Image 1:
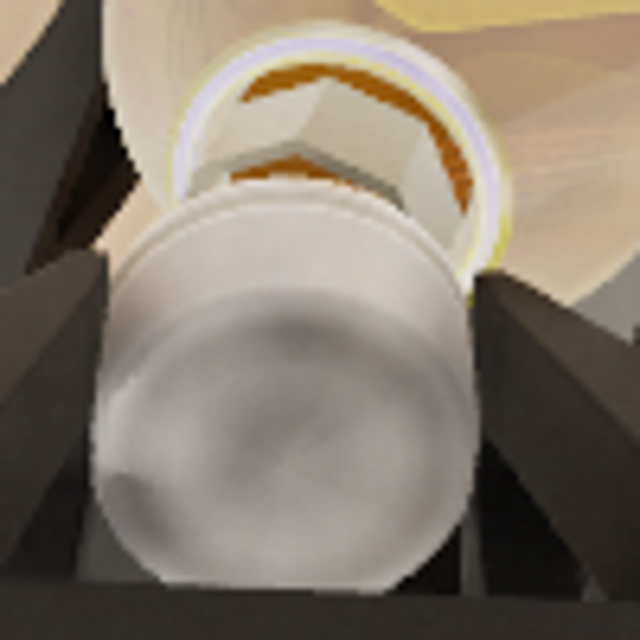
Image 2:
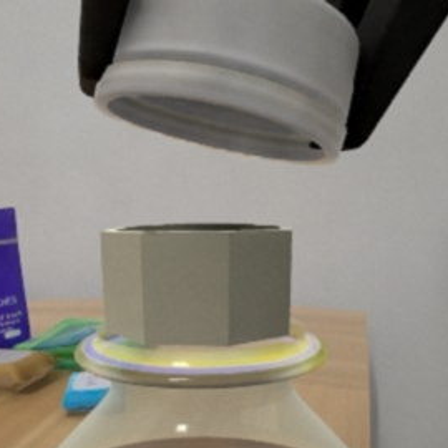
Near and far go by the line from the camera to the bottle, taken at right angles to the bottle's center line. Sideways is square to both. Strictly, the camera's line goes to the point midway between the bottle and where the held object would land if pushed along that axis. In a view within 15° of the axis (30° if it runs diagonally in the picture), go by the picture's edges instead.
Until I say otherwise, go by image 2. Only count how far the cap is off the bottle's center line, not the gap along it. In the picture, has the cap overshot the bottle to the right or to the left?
It has overshot to the right.

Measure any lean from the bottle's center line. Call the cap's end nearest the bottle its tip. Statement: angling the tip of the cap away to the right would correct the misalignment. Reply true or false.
true

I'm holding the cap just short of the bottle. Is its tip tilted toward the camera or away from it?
Toward the camera.

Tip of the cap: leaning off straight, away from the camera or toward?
Toward
